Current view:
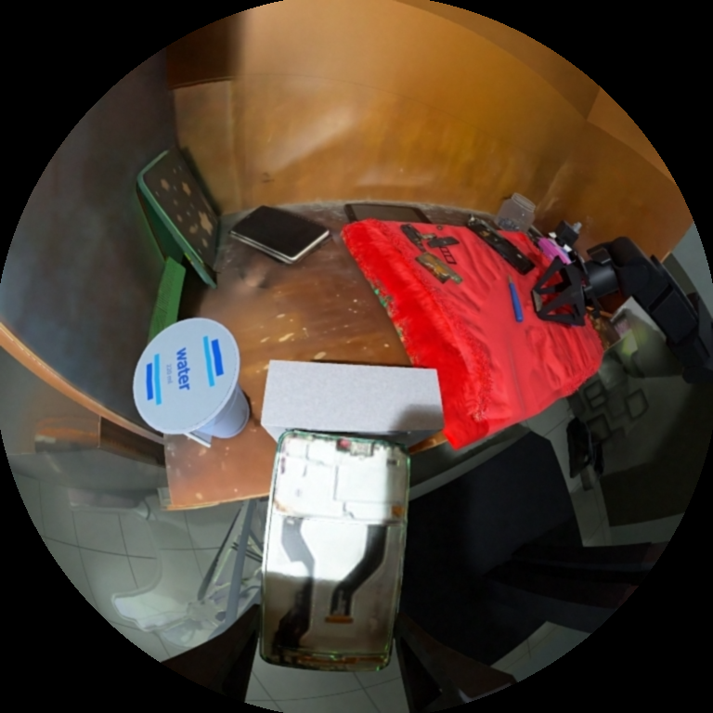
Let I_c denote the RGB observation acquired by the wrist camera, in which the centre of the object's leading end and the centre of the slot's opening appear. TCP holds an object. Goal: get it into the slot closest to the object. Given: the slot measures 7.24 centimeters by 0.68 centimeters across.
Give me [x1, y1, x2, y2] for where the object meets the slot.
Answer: [130, 363, 480, 713]
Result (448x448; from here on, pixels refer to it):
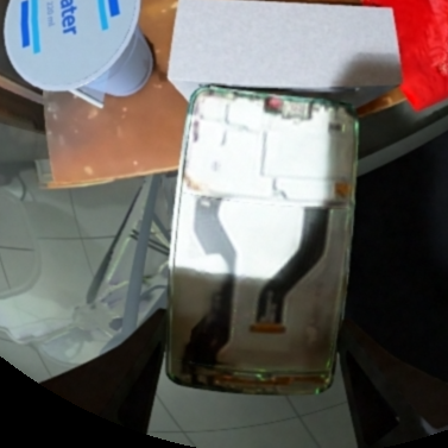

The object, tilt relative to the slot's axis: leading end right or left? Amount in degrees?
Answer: right, 5 deg

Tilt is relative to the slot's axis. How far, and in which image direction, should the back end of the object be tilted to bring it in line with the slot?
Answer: 5° to the right

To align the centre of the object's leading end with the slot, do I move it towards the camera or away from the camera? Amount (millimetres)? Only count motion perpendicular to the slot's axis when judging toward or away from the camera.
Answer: Unclear from this view: somewhere between 1.0 mm away and 12.0 mm away. A closer look or another angle would help.

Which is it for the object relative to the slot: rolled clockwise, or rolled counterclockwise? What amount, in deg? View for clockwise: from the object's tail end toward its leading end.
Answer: counterclockwise, 1 deg

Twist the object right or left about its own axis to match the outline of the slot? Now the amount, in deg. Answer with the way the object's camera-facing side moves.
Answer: right, 1 deg

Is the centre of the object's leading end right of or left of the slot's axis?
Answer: left

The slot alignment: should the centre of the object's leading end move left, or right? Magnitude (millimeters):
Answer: right, 1.8 mm

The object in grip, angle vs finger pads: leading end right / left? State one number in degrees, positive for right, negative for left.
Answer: +1

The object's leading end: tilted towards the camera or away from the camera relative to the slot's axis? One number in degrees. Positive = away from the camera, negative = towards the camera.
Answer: 0

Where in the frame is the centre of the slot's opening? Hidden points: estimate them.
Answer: [280, 89]

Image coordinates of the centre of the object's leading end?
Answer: [276, 95]

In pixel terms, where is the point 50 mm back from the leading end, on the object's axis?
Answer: [265, 213]

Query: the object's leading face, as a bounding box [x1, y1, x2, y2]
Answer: [200, 83, 351, 102]

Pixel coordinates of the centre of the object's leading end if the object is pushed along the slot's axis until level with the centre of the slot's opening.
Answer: [276, 86]

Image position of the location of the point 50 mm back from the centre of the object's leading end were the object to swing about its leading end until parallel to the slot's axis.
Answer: [276, 213]

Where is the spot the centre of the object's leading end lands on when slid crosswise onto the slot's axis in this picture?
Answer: [280, 98]

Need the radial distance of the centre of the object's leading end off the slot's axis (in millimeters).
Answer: 7.3 mm
